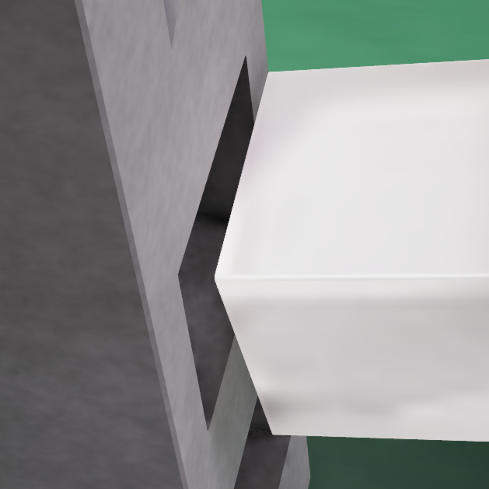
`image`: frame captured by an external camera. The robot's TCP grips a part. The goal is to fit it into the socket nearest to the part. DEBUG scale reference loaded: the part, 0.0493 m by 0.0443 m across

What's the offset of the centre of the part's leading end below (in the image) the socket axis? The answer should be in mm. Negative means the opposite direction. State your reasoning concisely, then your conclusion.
Leading end at (270,254), socket at (226,245)
Gap along the axis ≈ 6.5 mm
Pushed straight in, it lands at (236,250)
Its miss has a component of 3.7 px down in the image
Scale that way ≈ 5.56 px/mm
Offset = 3.7 / 5.56 = 0.7 mm
Answer: 0.7
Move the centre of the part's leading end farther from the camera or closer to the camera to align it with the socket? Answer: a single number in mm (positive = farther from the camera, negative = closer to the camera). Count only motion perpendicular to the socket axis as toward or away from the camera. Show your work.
Leading end at (270,254), socket at (226,245)
Gap along the axis ≈ 6.5 mm
Pushed straight in, it lands at (236,250)
Its miss has a component of 9.8 px farther from the camera
Scale that way ≈ 1.17 px/mm
Offset = 9.8 / 1.17 = 8.4 mm
Answer: -8.4
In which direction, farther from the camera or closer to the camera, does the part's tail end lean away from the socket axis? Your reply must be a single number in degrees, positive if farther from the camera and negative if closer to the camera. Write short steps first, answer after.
If it were straight, the part would be seen about 79° from end-on
It's seen about 74° from end-on
Its tail end leans 79 - 74 = 5° closer to the camera, so its leading end points farther from the camera
Answer: -5
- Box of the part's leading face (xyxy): [214, 70, 316, 436]
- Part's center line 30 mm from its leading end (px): (437,251)
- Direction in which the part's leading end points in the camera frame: [-0.92, 0.00, 0.38]
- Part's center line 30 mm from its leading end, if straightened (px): (438,272)
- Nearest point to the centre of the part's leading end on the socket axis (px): (262,249)
